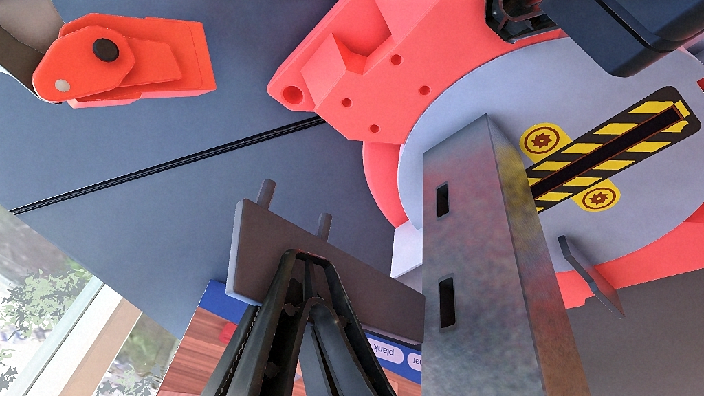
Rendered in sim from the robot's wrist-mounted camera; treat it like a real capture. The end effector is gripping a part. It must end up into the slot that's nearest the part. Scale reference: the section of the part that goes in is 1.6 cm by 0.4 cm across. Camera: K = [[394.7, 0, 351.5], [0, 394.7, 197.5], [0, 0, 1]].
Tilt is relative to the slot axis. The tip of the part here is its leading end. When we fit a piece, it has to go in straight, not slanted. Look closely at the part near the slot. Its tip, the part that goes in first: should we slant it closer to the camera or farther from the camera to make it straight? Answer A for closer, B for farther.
A

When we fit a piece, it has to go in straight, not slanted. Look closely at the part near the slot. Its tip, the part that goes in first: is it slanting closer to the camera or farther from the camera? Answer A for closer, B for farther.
B

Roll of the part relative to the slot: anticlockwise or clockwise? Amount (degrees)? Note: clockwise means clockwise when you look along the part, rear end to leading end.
9° clockwise

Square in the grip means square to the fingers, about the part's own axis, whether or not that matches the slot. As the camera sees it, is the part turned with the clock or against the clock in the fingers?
with

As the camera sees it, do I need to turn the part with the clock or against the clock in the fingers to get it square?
against

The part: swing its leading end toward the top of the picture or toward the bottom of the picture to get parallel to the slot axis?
Down

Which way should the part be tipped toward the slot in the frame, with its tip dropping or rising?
dropping

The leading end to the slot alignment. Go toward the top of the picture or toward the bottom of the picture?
Up

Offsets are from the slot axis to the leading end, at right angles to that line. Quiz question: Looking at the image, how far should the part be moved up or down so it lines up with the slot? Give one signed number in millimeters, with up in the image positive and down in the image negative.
+9.6 mm
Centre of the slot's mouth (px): (446, 301)
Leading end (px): (420, 320)
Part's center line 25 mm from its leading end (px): (362, 292)
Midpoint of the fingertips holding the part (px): (300, 262)
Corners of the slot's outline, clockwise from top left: (439, 281), (452, 276), (455, 323), (440, 328)
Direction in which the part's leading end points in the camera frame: [0.74, 0.46, 0.49]
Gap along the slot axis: 6.0 mm
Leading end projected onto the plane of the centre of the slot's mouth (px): (432, 328)
